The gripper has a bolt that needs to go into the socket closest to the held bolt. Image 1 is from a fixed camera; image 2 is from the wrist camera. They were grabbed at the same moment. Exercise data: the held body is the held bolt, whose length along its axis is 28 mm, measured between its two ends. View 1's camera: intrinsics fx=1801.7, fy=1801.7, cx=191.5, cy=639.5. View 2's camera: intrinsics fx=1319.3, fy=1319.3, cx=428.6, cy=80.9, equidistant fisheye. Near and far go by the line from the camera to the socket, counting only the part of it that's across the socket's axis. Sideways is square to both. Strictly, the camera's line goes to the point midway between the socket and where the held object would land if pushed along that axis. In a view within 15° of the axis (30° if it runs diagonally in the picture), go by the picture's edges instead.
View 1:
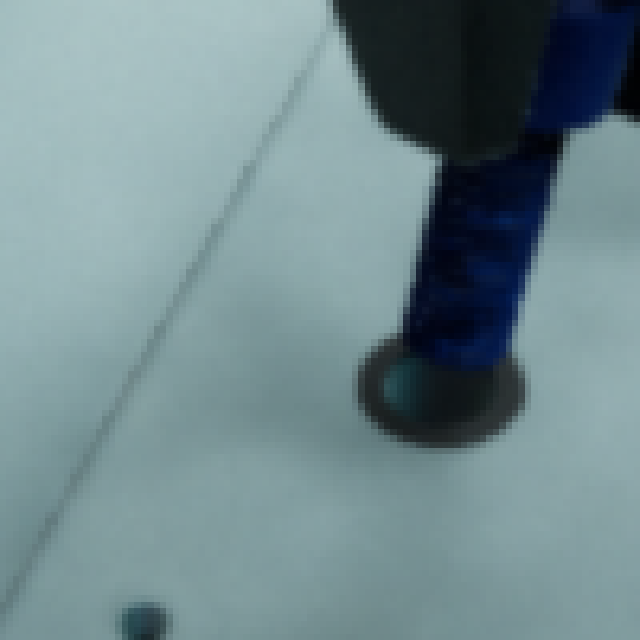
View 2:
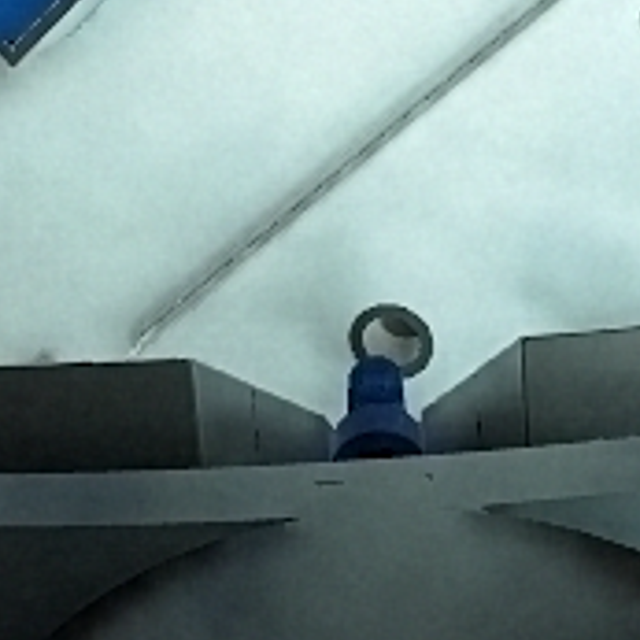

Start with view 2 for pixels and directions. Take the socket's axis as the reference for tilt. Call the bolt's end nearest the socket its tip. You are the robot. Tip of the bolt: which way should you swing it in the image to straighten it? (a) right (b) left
a
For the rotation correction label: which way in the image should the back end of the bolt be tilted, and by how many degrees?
Left, 10.3°
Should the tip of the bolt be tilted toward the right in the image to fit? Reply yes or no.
yes
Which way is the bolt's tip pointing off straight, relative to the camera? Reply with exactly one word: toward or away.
away
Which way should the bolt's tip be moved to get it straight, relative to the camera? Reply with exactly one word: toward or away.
toward
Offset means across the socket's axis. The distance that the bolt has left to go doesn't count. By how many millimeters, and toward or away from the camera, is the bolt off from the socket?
2.8 mm away from the camera.
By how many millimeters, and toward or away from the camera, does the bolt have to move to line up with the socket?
2.8 mm toward the camera.
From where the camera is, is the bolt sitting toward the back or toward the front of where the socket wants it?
back
